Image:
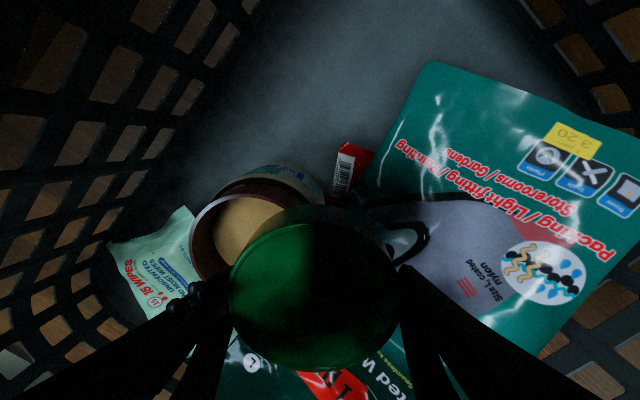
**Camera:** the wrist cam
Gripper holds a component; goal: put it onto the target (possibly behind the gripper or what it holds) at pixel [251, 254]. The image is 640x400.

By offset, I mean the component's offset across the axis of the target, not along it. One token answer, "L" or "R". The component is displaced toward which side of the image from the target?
R
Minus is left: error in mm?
30.8 mm
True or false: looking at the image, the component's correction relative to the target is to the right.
False
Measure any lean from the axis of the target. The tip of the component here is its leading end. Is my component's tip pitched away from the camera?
Yes.
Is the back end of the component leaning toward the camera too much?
Yes
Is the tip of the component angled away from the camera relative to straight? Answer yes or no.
yes
